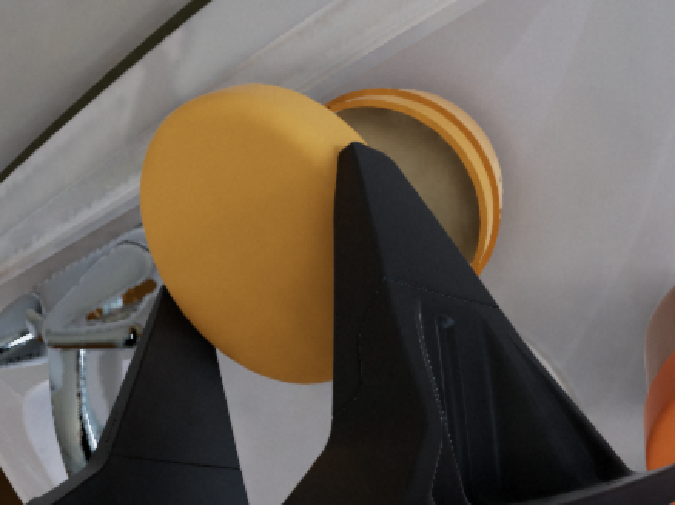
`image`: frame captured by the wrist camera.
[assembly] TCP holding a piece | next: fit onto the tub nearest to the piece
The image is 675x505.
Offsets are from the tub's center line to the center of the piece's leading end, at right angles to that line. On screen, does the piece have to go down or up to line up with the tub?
Down
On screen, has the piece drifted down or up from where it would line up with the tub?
Up
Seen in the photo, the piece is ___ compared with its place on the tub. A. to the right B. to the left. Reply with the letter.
B
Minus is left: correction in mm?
12.0 mm
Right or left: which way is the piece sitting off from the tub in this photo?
left
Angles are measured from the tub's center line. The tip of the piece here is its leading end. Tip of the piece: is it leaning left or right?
Right.
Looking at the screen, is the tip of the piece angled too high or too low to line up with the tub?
Too high
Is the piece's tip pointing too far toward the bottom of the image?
No
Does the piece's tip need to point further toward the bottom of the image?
Yes
